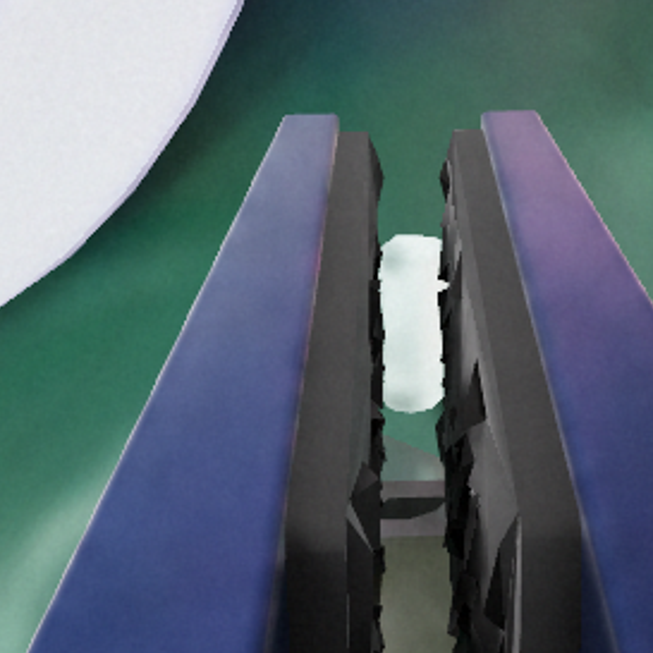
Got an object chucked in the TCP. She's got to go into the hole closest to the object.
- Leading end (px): (415, 407)
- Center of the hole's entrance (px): (413, 508)
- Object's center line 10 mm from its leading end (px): (414, 279)
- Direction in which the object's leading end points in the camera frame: [0.02, 0.88, 0.47]
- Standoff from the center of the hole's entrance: 10 mm
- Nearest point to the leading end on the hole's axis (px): (412, 397)
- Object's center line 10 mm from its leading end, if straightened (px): (414, 279)
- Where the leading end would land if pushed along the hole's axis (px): (415, 519)
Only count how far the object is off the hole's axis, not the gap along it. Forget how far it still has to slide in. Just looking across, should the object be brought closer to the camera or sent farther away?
farther away
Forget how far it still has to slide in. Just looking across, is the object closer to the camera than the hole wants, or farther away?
closer
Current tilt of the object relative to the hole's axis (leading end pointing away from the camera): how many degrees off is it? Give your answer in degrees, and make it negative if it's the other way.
+1
